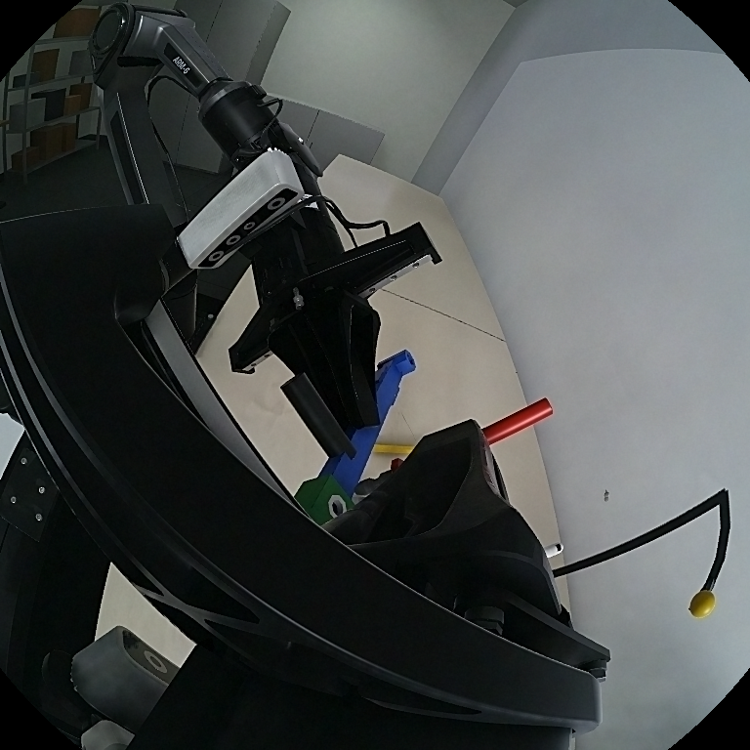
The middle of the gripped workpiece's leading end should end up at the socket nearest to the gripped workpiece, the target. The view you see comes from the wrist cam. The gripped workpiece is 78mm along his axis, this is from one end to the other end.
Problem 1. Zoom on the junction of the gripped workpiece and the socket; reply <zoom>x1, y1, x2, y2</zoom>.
<zoom>300, 430, 410, 540</zoom>
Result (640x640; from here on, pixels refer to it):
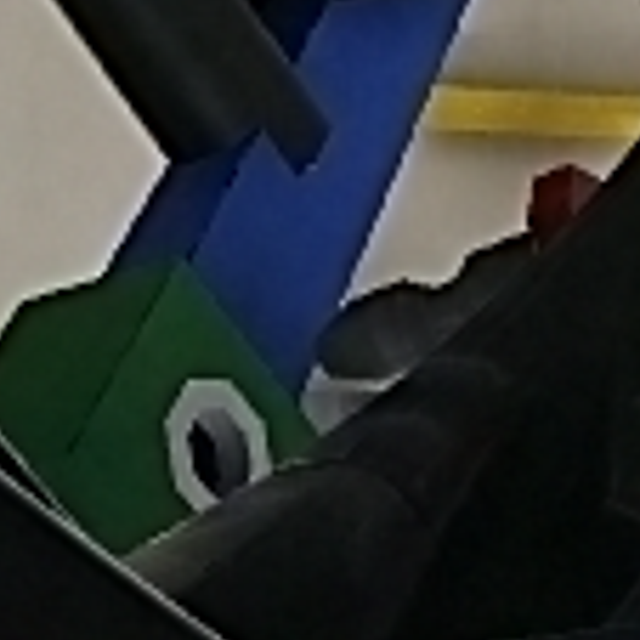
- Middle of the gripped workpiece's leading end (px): (323, 356)
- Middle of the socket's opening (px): (219, 454)
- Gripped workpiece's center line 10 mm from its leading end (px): (453, 308)
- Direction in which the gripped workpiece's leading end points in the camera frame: [-0.86, 0.44, 0.26]
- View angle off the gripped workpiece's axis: 63 degrees
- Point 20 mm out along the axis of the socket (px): (455, 400)
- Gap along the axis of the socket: 12.2 mm
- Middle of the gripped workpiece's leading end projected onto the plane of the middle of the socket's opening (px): (185, 390)
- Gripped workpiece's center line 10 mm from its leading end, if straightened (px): (448, 324)

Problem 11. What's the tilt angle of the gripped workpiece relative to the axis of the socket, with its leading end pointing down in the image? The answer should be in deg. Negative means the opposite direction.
+5

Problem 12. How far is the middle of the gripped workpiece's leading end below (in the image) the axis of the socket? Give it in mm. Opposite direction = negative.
-5.0

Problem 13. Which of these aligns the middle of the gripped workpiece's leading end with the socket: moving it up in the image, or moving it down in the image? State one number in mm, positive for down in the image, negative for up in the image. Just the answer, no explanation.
+5.0

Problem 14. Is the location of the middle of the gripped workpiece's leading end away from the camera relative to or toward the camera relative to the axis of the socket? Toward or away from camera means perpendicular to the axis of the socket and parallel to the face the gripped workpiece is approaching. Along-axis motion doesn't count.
Toward

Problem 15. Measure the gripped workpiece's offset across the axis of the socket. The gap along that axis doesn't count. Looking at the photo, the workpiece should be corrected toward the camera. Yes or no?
No

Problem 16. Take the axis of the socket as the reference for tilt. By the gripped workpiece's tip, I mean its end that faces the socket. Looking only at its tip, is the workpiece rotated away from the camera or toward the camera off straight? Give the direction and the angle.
Toward the camera, 8°

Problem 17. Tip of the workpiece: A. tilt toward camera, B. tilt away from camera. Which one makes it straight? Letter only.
B
